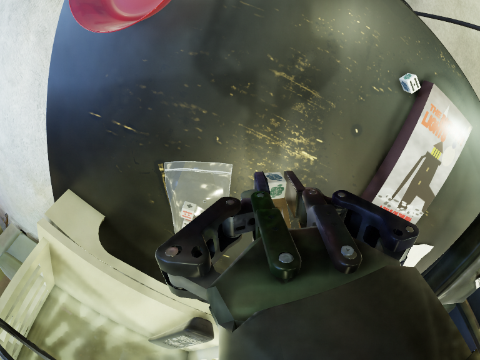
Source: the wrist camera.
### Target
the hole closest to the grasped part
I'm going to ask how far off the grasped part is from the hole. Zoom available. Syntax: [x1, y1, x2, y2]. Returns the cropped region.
[220, 150, 320, 250]
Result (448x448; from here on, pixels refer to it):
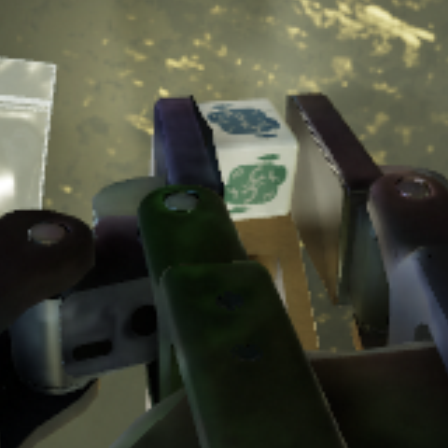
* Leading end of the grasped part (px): [235, 195]
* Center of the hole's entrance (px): [233, 284]
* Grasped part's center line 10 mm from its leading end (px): [241, 149]
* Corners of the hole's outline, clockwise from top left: [181, 251], [278, 255], [289, 320], [183, 316]
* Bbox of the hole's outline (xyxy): [181, 251, 289, 320]
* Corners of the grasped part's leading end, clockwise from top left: [181, 175], [262, 168], [291, 217], [204, 226]
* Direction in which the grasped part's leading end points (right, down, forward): [-0.03, 0.85, 0.52]
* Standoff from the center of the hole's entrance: 0.024 m
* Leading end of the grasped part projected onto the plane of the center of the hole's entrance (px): [221, 297]
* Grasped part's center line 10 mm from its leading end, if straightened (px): [241, 149]

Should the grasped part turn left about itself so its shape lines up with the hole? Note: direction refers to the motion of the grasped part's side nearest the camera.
Yes

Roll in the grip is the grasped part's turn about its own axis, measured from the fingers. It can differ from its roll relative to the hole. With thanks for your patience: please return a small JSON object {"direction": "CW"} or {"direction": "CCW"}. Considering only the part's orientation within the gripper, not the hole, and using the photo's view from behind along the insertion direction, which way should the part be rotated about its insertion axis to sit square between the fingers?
{"direction": "CW"}

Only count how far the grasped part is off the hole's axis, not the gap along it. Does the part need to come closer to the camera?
No.

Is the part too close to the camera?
Yes.

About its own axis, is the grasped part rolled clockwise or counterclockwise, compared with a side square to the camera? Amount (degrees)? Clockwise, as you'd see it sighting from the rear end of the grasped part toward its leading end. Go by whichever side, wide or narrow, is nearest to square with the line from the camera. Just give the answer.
22° counterclockwise
